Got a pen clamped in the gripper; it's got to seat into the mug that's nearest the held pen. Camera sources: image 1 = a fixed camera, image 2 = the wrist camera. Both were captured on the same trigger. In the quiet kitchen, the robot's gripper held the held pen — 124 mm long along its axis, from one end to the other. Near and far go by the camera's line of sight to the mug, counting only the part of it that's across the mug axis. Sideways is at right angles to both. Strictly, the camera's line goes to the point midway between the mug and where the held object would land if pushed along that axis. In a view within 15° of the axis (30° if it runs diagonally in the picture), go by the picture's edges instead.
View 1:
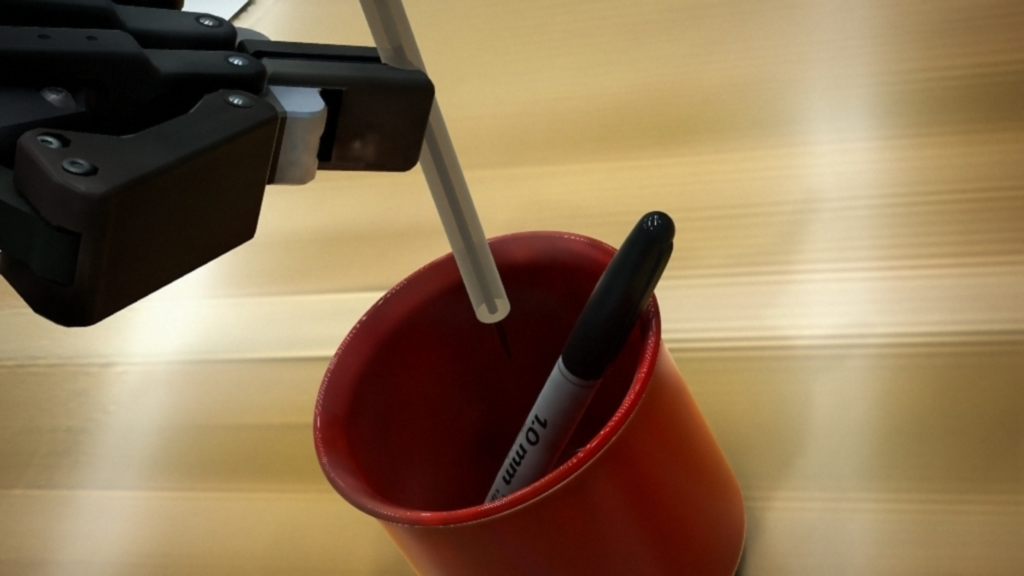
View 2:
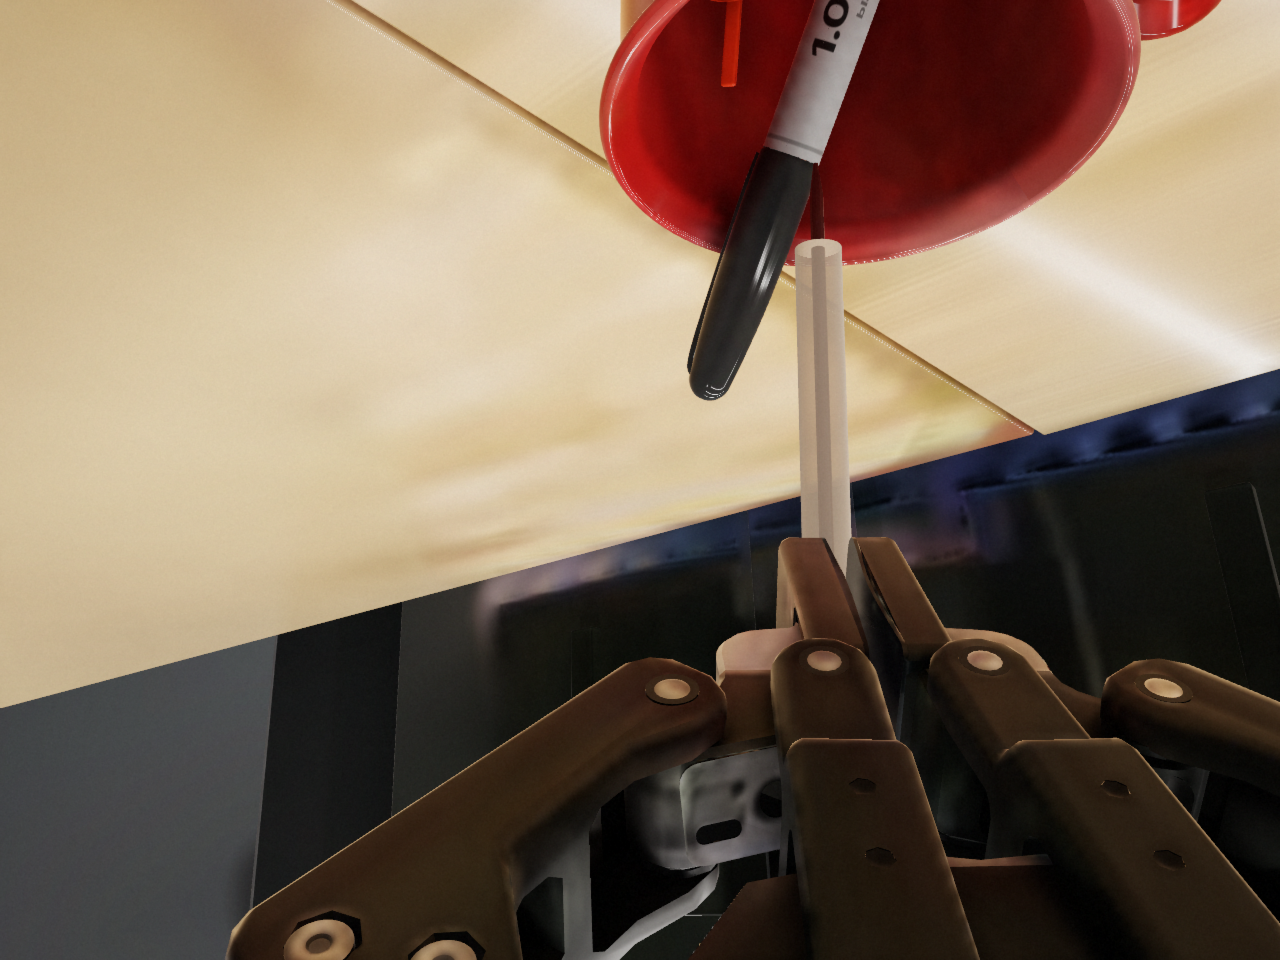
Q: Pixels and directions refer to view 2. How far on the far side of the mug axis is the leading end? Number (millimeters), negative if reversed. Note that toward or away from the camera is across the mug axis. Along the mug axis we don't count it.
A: 5
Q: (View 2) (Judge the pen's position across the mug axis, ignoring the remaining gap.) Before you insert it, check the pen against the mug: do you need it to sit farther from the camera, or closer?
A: Closer
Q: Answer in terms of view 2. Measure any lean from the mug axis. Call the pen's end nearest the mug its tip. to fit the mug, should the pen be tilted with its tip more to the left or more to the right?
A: left
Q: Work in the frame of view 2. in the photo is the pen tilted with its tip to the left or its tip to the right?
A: right
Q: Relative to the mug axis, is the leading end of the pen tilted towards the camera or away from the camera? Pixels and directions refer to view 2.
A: towards
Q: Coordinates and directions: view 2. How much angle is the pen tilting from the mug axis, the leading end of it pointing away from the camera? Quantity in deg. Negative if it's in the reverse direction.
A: -8
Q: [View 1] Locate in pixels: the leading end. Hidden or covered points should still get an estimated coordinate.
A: [511, 360]
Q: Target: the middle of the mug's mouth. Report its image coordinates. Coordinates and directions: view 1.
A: [480, 366]
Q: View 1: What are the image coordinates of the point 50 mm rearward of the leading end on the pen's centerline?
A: [452, 199]
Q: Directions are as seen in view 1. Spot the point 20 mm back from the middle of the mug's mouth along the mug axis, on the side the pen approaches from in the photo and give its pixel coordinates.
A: [445, 311]
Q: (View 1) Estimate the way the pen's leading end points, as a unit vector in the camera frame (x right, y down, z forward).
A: [0.25, 0.72, 0.64]
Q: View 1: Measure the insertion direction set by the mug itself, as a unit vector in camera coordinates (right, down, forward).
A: [0.39, 0.65, 0.65]
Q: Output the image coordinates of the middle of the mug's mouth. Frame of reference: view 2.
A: [858, 130]
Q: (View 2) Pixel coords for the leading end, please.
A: [815, 163]
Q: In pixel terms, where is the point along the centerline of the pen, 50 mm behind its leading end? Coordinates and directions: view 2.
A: [823, 439]
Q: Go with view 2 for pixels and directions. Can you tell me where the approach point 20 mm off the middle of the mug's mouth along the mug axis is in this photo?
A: [867, 231]
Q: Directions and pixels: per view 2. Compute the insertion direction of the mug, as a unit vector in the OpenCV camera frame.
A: [-0.01, -0.94, 0.35]
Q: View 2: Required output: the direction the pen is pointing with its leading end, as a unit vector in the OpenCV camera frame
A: [0.01, -0.98, 0.20]
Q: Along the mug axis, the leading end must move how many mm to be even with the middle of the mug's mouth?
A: 2 mm
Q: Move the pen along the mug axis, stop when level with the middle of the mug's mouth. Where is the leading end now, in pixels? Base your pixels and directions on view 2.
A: [814, 154]
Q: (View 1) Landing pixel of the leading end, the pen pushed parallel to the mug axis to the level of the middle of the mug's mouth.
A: [514, 364]
